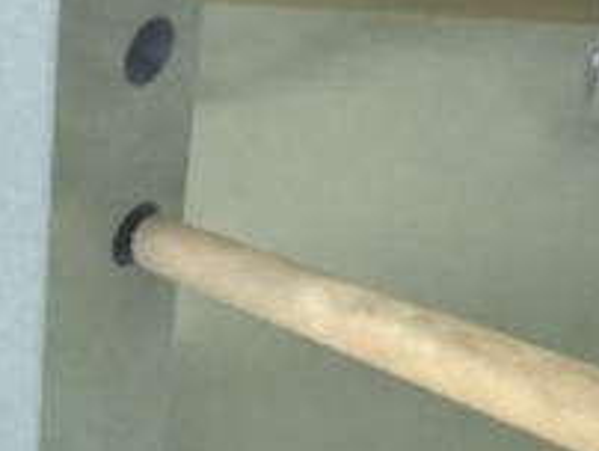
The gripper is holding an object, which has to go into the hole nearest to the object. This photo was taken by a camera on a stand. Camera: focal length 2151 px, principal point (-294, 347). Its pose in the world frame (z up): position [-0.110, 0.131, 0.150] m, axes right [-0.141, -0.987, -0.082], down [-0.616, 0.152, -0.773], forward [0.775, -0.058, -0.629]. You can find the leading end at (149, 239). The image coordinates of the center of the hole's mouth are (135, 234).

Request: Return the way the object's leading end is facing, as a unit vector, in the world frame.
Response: [0.86, 0.48, -0.18]
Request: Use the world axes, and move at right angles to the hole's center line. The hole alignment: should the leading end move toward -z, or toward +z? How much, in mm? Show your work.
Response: Move toward the bottom of the picture ≈ 0.2 mm, along [-0.36, 0.59, -0.72]
Move further from the camera ≈ 2.2 mm, along [0.38, -0.62, -0.69]
z: 0.2 × -0.72 + 2.2 × -0.69 = -1.7 mm
So: -z, 1.7 mm
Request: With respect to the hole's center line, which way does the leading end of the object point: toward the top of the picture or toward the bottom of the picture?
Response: down
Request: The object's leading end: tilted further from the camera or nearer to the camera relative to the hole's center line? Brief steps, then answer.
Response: Leading end at (149, 239)
20 mm back along its center line: (359, 320)
If it were straight, that would be at (365, 356)
The difference has a component of 18.9 px nearer to the camera
At about 6.14 px/mm, that's 18.9 / 6.14 = 3.1 mm
Its back end leans asin(3.1 / 20) = 9° that way, so its leading end points further from the camera
So: further
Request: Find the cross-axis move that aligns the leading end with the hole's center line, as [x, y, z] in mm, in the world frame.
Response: [0.8, -1.2, -1.6]
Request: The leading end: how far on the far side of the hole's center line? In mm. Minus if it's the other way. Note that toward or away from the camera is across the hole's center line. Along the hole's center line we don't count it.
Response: -2.2
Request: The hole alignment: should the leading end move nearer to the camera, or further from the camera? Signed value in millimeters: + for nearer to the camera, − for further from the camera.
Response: -2.2
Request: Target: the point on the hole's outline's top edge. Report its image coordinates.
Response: (153, 203)
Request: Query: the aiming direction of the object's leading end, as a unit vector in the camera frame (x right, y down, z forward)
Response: [-0.58, -0.32, 0.75]
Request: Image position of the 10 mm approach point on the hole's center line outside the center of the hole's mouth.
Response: (236, 289)
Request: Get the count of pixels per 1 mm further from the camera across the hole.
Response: 6.6
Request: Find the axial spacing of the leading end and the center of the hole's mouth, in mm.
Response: 2.6 mm
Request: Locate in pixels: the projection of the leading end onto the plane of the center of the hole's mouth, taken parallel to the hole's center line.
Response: (124, 225)
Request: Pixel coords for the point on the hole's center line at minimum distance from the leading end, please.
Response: (161, 248)
